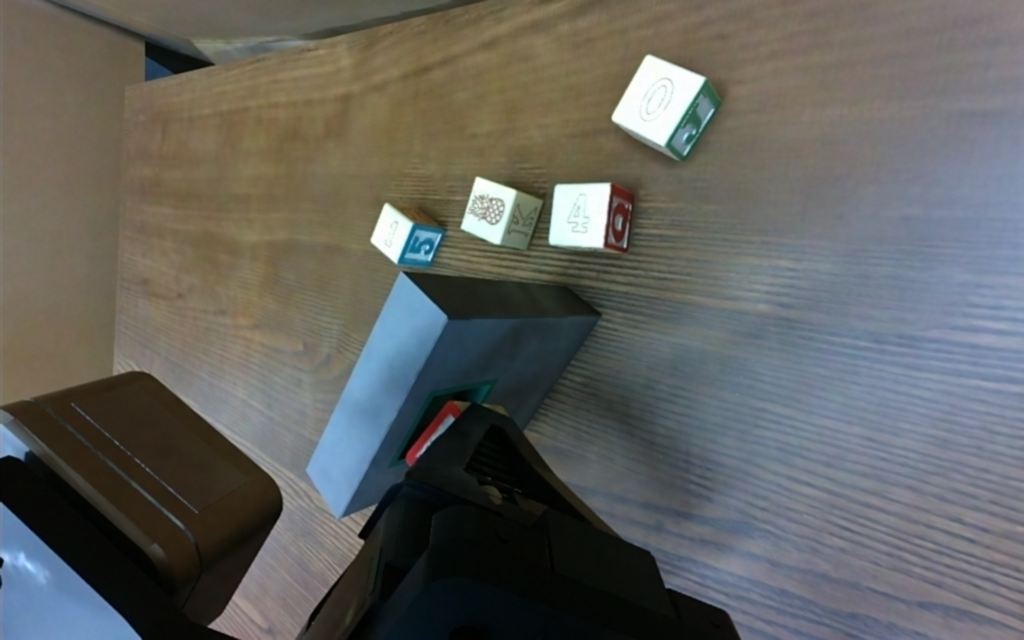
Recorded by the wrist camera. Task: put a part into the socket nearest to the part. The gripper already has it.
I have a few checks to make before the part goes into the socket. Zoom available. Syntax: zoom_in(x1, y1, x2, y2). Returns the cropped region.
zoom_in(290, 280, 540, 530)
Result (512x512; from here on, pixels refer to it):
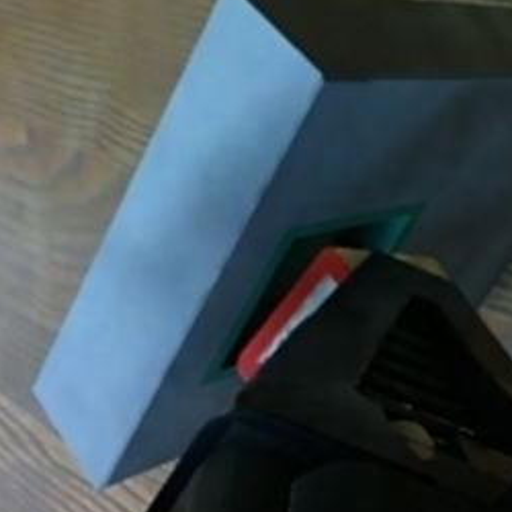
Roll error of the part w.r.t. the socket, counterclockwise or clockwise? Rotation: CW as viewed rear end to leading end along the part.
Clockwise
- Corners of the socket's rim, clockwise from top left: (293, 238), (412, 214), (340, 330), (218, 371)
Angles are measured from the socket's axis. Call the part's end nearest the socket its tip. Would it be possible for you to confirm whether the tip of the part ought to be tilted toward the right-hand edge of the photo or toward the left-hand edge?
It ought to be tilted toward the left-hand edge.
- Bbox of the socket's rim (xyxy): [218, 214, 412, 371]
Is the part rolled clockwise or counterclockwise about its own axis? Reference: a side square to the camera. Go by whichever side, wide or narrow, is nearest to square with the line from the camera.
Counterclockwise
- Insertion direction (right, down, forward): [-0.66, -0.60, 0.45]
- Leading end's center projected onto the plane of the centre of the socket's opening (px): (298, 261)
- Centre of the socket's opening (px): (319, 289)
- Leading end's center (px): (336, 305)
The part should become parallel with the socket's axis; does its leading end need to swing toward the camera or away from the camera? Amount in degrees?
Toward, 5.8°
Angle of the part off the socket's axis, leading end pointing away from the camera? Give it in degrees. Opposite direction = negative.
5.8
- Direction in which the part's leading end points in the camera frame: [-0.57, -0.61, 0.56]
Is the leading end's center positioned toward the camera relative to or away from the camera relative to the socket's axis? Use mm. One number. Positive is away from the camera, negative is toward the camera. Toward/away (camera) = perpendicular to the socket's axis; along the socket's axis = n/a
-16.4
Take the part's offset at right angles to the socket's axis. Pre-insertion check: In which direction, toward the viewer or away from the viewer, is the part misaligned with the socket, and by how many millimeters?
Toward the viewer, 16.4 mm
